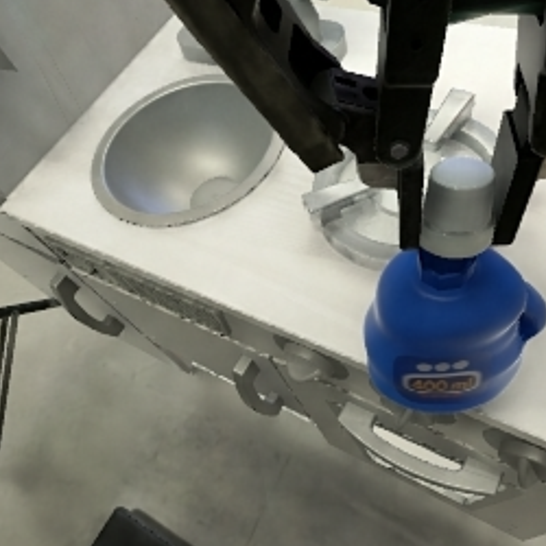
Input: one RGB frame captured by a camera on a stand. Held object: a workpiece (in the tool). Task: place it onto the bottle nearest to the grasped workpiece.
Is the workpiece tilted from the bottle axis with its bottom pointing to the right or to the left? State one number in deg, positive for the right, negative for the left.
-2
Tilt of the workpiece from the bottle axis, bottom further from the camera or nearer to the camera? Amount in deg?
Nearer, 17°
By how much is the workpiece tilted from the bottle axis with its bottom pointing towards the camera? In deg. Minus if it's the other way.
17
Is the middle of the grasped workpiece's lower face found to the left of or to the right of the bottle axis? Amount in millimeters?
Right, 1.6 mm
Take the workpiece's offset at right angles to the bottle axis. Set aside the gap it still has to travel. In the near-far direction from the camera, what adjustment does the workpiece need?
Move it nearer the camera.
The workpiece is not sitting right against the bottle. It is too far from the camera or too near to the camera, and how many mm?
Too far from the camera, by 3.4 mm.
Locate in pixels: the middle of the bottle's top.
(446, 254)
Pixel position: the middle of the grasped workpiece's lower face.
(453, 235)
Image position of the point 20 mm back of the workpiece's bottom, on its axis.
(461, 182)
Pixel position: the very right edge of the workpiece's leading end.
(492, 238)
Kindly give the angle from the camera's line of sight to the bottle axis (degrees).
35°
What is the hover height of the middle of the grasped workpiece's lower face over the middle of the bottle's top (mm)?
6.5 mm
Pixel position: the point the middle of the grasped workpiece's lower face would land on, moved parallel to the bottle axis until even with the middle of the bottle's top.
(451, 246)
